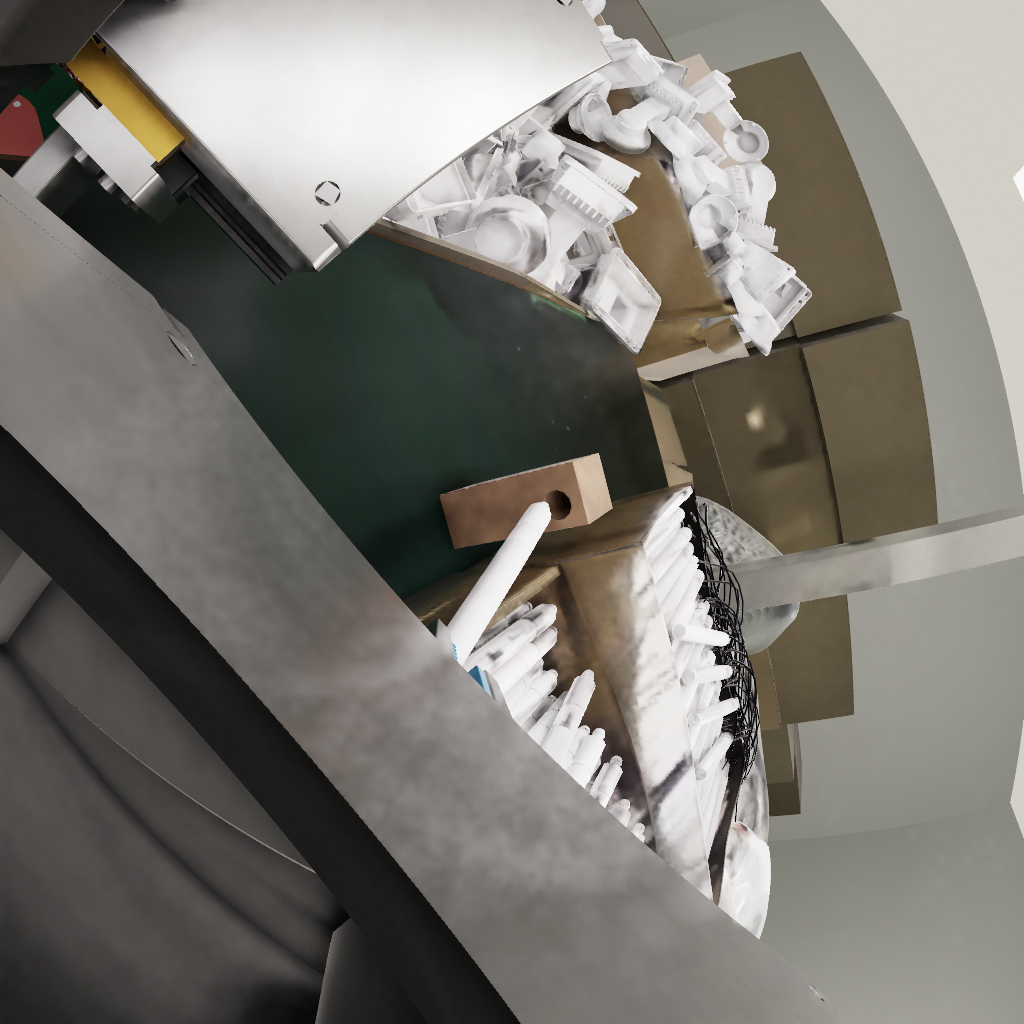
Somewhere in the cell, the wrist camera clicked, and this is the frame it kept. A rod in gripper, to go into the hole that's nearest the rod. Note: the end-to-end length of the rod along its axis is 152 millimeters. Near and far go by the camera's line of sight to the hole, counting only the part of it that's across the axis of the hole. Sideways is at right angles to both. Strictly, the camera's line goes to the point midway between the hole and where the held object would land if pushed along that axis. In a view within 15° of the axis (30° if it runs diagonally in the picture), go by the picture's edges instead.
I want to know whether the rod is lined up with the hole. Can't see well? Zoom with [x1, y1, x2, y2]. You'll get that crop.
[470, 470, 610, 610]
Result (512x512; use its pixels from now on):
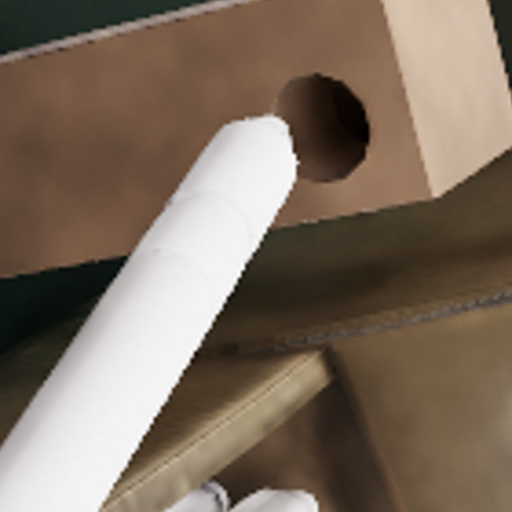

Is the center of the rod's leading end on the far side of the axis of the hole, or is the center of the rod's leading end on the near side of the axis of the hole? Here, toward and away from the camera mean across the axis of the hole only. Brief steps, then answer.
Leading end at (270, 133), hole at (318, 129)
Gap along the axis ≈ 24.4 mm
Pushed straight in, it lands at (341, 99)
Its miss has a component of 34.3 px to the near side
Scale that way ≈ 6.42 px/mm
Offset = 34.3 / 6.42 = 5.3 mm
=> Near side

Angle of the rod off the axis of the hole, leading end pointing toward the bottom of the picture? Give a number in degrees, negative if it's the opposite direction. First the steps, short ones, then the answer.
Leading end at (270, 133)
50 mm back along its center line: (145, 329)
If it were straight, that would be at (76, 227)
The difference has a component of 122.1 px toward the bottom of the picture
At about 9.36 px/mm, that's 122.1 / 9.36 = 13.0 mm
Its rear end leans asin(13.0 / 50) = 15° that way, so its leading end points toward the top of the picture
=> -15

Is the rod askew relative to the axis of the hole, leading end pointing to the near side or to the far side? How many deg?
Far side, 1°

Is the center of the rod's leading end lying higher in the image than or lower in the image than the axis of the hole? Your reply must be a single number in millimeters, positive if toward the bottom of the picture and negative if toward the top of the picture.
-2.3

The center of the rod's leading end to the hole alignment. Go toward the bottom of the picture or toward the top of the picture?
Down
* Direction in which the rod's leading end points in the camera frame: [0.32, -0.43, 0.85]
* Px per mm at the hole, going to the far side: 6.4
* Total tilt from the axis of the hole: 15°
